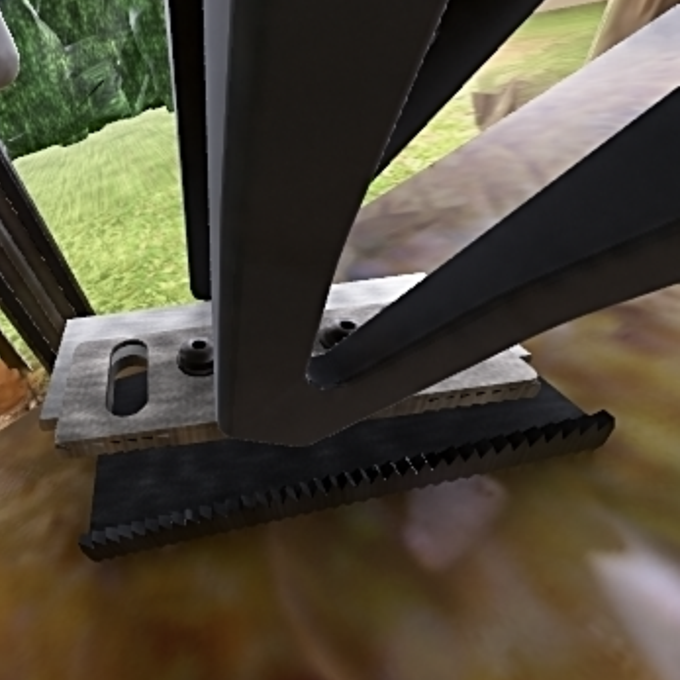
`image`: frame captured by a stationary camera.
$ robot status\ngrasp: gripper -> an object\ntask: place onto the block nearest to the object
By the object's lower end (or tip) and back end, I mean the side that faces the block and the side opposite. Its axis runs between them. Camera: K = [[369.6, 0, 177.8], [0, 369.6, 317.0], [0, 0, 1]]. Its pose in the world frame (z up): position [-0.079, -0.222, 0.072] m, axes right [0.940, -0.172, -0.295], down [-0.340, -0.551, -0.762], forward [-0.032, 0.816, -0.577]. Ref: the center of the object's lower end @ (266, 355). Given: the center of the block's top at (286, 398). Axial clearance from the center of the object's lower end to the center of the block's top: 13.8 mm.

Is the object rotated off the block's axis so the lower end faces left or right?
Left
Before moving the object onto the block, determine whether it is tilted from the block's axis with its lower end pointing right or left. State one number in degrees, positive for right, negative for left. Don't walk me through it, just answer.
-11
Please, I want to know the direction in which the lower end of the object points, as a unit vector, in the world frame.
[-0.20, 0.01, -0.98]
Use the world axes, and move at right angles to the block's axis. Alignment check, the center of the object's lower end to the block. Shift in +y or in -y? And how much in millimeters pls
0.3 mm -y
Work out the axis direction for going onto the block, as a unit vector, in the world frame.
[0.00, 0.00, -1.00]
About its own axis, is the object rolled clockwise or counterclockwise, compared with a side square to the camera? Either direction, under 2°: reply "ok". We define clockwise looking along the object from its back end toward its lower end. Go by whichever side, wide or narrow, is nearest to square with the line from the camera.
Counterclockwise
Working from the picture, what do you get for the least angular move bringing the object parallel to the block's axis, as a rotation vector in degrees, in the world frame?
[0, -11, 0]
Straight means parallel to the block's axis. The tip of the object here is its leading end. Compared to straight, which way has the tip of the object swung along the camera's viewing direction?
Toward the camera
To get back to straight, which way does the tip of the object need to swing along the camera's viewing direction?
Away from the camera
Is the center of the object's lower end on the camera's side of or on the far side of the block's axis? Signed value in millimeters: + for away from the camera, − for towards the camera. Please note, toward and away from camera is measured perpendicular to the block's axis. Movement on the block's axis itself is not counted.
-0.2
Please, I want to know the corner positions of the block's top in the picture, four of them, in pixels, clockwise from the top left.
(102, 383), (427, 285), (608, 426), (86, 559)
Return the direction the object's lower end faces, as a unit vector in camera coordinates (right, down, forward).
[0.10, 0.81, 0.58]
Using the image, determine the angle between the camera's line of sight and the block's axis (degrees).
39
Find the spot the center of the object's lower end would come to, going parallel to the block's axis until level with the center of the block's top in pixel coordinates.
(276, 401)
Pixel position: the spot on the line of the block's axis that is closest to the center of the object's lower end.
(277, 353)
